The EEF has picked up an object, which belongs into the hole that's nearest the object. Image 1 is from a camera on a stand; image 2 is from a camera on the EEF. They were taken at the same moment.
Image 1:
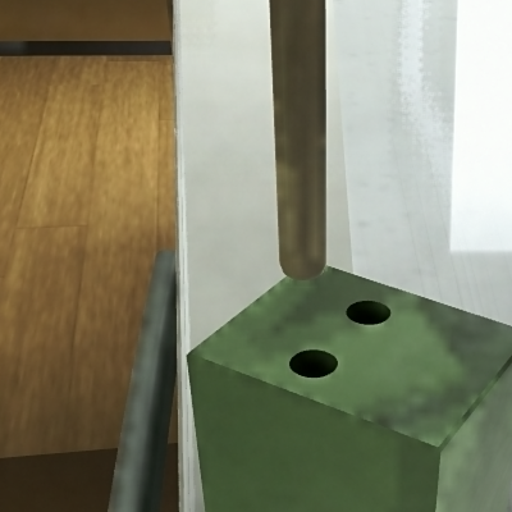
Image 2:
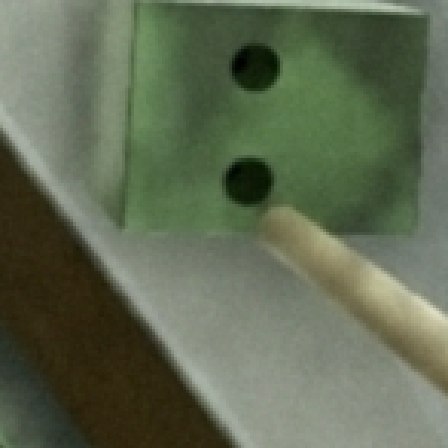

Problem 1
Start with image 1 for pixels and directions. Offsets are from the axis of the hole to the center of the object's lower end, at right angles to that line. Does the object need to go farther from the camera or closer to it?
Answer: Farther from the camera, by 3.8 mm.
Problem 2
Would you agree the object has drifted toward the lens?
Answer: Yes
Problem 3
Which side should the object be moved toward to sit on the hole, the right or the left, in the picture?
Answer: right
